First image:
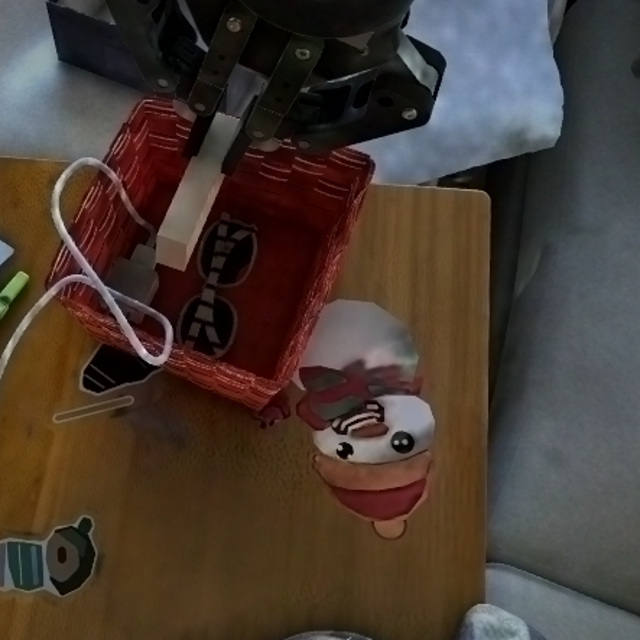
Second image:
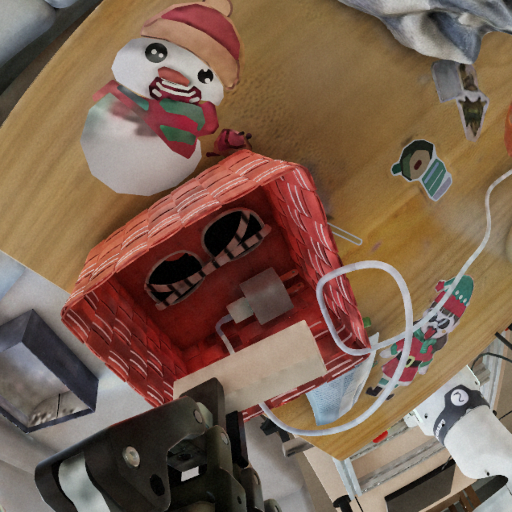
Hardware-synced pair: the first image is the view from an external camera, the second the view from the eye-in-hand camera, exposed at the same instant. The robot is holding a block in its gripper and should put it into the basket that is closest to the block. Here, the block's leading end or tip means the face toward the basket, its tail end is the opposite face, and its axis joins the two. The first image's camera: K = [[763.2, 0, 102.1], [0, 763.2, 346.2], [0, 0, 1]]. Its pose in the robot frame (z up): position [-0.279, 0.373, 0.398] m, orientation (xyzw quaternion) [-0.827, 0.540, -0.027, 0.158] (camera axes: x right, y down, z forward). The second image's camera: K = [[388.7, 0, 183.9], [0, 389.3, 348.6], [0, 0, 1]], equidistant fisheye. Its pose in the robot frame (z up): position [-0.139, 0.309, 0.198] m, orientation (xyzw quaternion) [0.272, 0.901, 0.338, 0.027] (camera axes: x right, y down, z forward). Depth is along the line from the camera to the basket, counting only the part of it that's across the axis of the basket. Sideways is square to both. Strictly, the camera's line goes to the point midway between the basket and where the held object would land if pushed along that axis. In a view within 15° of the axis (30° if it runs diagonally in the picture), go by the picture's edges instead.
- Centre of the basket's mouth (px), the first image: (208, 231)
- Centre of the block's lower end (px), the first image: (196, 204)
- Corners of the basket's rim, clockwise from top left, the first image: (143, 95), (372, 169), (283, 388), (45, 293)
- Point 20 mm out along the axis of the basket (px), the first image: (208, 213)
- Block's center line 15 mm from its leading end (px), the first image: (198, 187)
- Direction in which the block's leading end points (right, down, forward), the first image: [0.04, 0.39, 0.92]
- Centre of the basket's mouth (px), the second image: (235, 327)
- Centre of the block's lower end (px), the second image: (242, 360)
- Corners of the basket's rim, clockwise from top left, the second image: (61, 304), (293, 162), (363, 347), (193, 436)
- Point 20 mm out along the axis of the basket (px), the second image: (244, 351)
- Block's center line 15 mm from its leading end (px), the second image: (246, 382)
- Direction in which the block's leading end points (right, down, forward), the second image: [-0.01, -0.65, 0.76]
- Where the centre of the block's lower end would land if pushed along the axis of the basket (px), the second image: (235, 341)
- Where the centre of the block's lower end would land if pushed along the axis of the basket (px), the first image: (196, 219)

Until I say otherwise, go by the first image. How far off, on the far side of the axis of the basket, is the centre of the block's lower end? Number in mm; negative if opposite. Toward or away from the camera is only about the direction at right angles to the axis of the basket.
6.9

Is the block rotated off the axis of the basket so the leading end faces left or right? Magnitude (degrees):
4.8° left

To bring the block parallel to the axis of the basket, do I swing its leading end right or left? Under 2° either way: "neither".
Right

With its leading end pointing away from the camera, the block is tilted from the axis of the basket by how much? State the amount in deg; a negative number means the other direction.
-6.0

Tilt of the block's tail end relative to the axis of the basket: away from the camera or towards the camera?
Away
